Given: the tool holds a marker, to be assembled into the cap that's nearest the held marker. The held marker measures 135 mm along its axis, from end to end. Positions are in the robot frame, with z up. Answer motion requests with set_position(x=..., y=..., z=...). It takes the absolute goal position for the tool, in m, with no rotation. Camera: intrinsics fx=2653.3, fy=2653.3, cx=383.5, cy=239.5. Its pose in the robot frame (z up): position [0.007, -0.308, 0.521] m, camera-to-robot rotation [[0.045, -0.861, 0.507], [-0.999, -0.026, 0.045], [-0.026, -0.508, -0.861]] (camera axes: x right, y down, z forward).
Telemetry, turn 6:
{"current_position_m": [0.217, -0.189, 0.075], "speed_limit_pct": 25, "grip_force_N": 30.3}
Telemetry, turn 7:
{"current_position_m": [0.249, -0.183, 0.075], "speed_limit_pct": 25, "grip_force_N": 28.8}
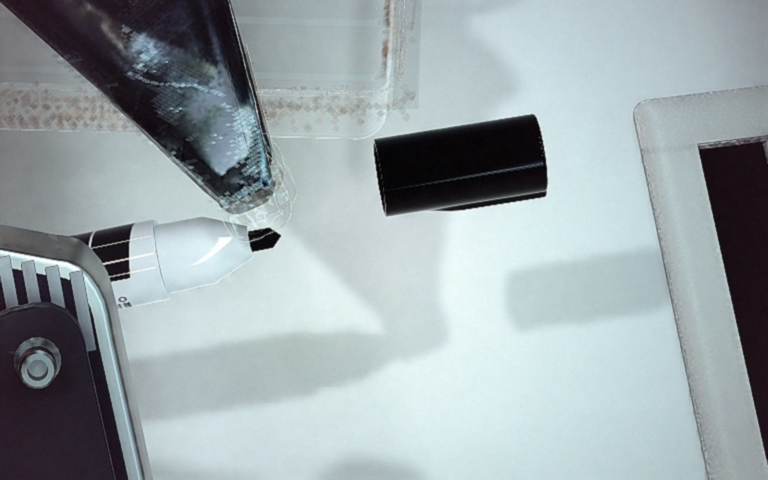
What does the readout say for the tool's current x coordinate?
0.249

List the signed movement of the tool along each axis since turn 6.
[0.032, 0.006, 0.000]

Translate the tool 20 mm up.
set_position(x=0.249, y=-0.183, z=0.095)

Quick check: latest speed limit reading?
25%
